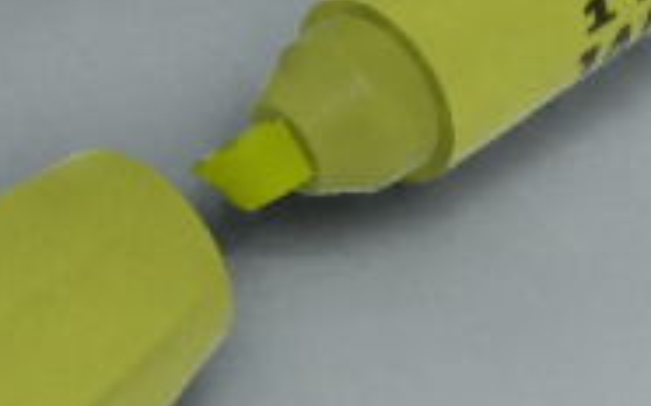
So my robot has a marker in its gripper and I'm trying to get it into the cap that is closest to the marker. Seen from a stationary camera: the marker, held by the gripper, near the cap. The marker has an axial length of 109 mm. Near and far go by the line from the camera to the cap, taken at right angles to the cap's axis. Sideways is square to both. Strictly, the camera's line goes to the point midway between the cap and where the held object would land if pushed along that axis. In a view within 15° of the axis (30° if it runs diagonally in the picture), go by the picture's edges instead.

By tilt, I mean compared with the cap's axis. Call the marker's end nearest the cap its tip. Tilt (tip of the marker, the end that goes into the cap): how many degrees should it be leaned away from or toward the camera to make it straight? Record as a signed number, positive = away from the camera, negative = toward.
-14°

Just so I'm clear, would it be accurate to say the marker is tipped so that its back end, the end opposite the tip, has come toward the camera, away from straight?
Yes

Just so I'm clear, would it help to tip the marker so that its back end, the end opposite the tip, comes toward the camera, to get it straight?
No
